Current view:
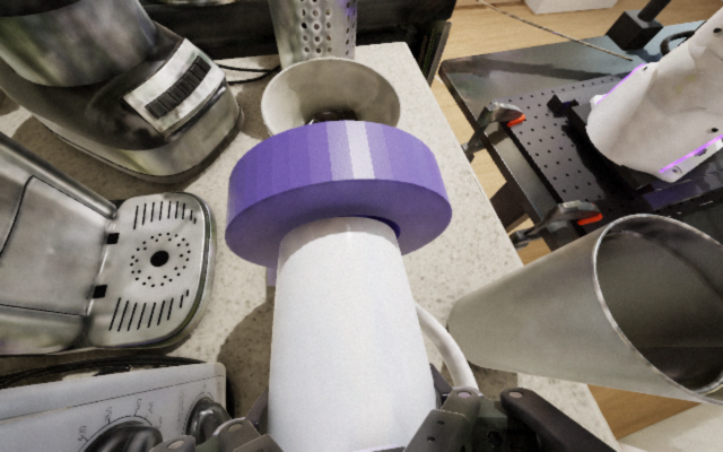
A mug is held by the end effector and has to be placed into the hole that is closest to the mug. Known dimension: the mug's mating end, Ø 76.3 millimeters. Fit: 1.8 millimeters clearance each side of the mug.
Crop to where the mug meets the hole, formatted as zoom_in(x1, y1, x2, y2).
zoom_in(80, 72, 460, 452)
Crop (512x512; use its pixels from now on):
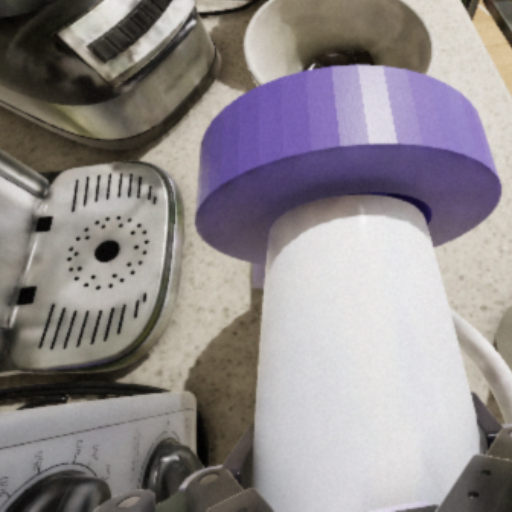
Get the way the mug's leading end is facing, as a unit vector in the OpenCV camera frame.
[-0.12, -0.91, 0.41]
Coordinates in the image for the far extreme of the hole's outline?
[357, 251]
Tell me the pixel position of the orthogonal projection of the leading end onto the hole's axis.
[356, 236]
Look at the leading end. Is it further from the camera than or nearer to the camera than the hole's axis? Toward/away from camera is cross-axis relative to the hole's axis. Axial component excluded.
nearer
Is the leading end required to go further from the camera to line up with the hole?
yes
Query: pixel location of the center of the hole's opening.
[355, 228]
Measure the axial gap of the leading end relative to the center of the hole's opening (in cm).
0.45 cm
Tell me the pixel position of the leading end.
[348, 225]
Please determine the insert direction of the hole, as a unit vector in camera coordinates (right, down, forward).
[-0.14, -0.90, 0.41]
